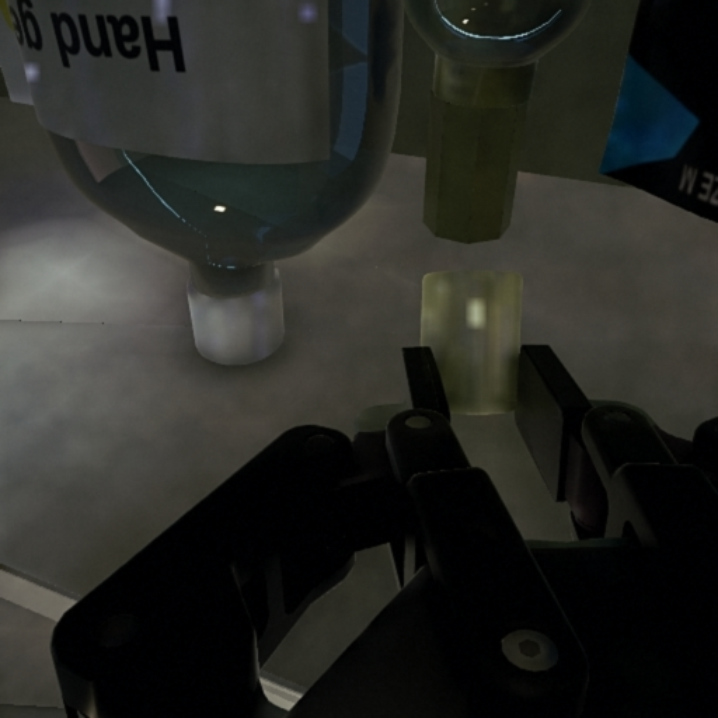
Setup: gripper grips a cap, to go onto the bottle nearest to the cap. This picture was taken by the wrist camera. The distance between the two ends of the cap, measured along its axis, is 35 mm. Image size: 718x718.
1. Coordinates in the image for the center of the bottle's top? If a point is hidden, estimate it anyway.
(466, 223)

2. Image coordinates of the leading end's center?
(472, 273)

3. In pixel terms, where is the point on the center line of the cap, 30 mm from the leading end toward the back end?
(470, 391)

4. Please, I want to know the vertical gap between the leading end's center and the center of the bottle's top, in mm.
13.6 mm

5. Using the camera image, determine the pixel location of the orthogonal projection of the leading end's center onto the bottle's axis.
(461, 272)

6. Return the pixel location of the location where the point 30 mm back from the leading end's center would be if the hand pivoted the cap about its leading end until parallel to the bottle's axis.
(461, 366)

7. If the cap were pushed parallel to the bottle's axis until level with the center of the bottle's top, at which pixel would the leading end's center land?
(477, 224)

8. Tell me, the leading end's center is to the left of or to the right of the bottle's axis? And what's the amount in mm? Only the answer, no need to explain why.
Right, 2.7 mm

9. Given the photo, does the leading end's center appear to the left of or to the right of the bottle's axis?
Right

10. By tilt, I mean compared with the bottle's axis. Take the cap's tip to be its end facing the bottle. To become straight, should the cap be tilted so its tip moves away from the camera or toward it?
It should be tilted so its tip moves toward the camera.

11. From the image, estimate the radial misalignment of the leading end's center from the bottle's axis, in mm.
2.7 mm
